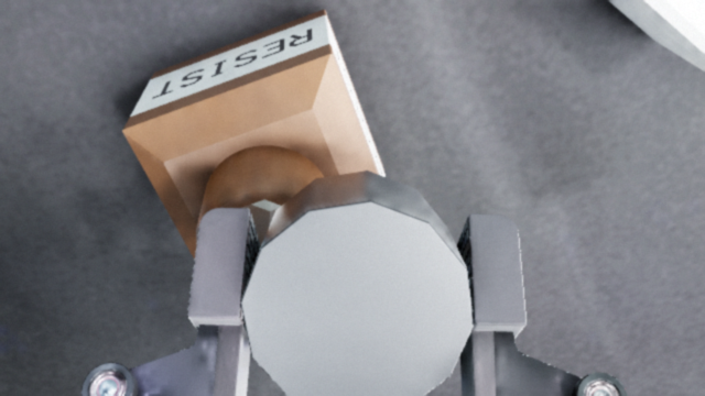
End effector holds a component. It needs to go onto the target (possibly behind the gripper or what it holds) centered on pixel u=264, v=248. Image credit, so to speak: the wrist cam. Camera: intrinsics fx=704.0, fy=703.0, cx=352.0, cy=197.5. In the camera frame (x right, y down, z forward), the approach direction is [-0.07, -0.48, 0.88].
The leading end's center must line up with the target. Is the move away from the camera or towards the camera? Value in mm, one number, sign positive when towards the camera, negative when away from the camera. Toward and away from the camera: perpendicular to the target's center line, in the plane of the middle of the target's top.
0
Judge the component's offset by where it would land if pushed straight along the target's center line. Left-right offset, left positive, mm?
-17 mm
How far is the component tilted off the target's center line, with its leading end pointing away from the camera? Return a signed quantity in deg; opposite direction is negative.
14.8
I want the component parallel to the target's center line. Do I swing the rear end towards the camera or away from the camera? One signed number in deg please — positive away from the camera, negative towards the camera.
14.8
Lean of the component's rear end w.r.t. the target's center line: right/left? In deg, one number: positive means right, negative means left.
-4.0
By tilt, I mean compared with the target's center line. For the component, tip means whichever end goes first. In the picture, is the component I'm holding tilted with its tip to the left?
No
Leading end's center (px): (356, 265)
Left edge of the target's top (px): (197, 250)
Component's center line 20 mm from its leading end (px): (357, 309)
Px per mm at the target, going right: 5.4
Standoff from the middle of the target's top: 7 mm
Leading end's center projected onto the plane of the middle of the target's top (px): (354, 245)
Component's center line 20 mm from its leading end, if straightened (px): (366, 337)
